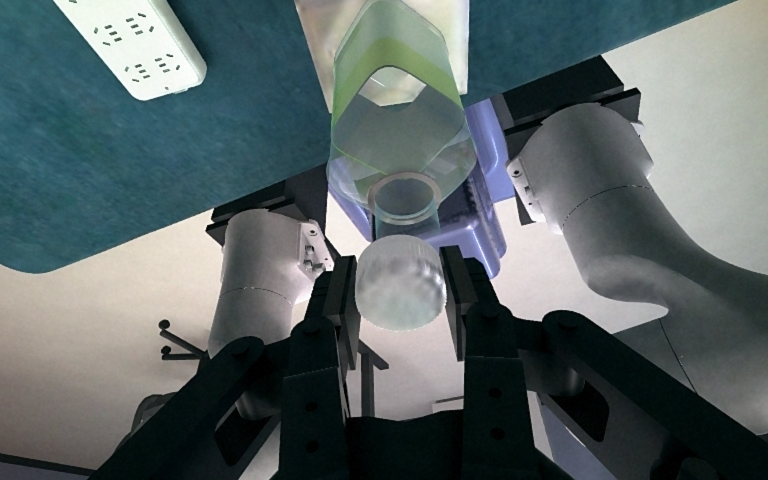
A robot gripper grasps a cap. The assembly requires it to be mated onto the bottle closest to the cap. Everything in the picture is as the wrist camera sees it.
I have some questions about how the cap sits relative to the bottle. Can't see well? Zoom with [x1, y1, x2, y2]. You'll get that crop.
[280, 160, 520, 400]
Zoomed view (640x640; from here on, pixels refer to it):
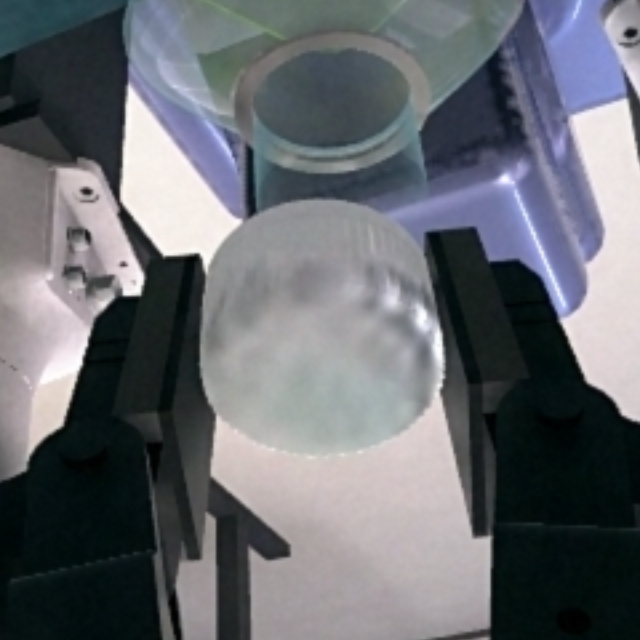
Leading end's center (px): [317, 290]
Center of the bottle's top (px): [332, 108]
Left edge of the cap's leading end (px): [205, 300]
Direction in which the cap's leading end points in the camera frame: [-0.01, -0.58, 0.82]
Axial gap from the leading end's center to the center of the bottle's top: 0.0351 m
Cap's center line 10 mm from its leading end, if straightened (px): [322, 351]
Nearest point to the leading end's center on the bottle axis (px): [351, 285]
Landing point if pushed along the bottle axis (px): [303, 113]
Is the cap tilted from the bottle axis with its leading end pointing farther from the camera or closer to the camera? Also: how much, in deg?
16 degrees farther
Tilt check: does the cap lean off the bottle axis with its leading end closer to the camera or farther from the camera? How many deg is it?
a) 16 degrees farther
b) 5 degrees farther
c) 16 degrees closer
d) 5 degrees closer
a
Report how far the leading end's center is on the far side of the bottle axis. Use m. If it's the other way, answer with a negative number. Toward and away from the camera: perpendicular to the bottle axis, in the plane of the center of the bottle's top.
0.0005
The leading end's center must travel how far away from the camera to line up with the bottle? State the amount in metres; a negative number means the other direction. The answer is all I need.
-0.0005
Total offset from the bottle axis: 0.0048 m
